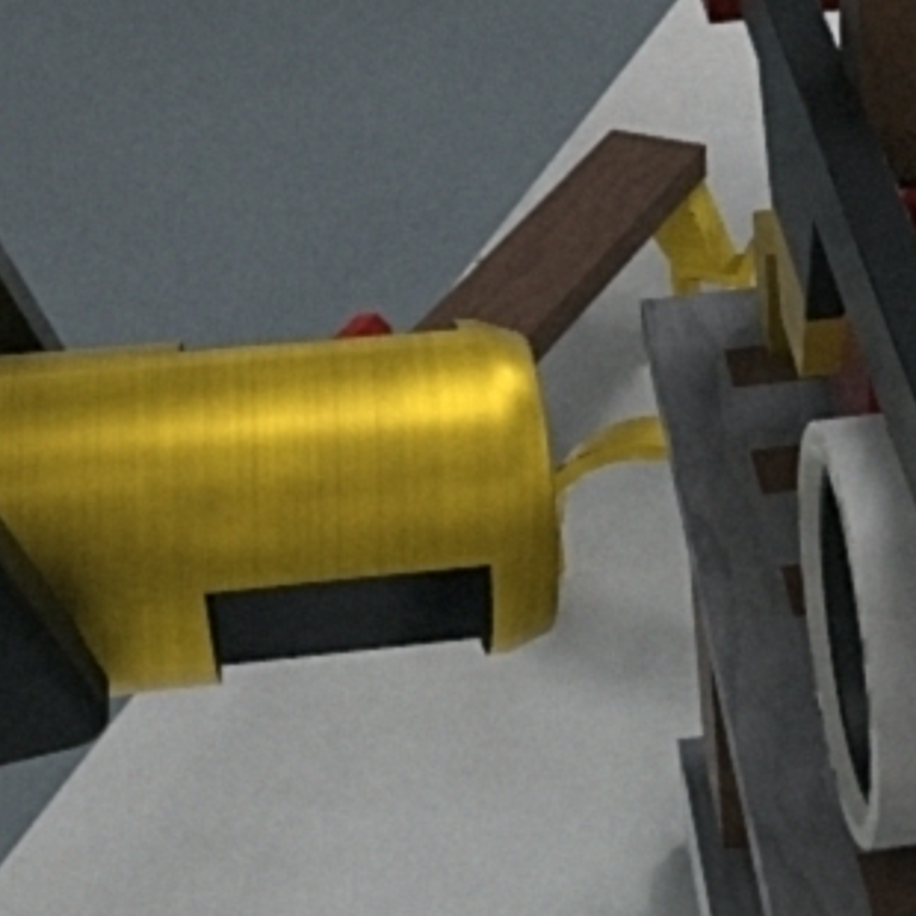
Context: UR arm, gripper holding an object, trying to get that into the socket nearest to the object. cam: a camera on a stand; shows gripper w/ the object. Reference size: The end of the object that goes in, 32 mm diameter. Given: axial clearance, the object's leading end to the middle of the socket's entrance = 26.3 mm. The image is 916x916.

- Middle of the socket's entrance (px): (837, 634)
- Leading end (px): (536, 483)
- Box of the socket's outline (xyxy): [805, 452, 872, 815]
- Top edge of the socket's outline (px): (812, 451)
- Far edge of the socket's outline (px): (816, 629)
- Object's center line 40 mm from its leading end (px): (108, 523)
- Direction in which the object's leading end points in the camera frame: [0.97, -0.11, 0.20]
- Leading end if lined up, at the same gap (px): (563, 673)
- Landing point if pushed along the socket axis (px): (805, 446)
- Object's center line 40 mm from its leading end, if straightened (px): (118, 539)
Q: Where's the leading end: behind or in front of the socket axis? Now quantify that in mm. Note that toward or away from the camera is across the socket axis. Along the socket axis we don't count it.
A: Hard to tell from this view: somewhere between 3 mm behind and 13 mm behind. A closer look or another angle would help.
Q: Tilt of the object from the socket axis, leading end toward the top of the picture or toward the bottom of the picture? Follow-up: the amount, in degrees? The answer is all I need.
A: Down, 2 degrees
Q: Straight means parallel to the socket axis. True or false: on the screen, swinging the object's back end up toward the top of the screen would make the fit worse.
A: True
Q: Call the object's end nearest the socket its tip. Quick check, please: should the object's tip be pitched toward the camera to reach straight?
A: Yes
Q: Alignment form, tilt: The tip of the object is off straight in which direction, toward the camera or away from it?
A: The tip is off straight by 7° away from the camera.
